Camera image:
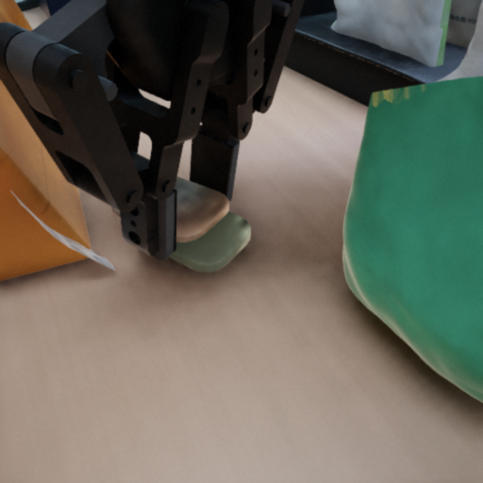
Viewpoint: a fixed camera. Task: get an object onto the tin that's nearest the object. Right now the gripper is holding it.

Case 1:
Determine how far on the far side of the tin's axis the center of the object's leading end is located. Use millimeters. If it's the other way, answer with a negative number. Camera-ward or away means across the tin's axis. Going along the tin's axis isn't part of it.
8
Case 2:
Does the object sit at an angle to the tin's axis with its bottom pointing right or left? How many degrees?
Right, 3°
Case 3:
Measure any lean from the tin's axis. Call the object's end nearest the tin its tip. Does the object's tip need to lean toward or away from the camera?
It needs to lean away from the camera.
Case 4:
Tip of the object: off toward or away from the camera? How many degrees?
Toward, 2°
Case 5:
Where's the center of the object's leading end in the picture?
(169, 207)
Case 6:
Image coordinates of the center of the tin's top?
(191, 224)
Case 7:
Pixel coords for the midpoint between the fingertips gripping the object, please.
(183, 212)
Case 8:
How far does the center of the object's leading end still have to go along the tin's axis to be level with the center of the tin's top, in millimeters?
4 mm
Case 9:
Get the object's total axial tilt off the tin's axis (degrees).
3°
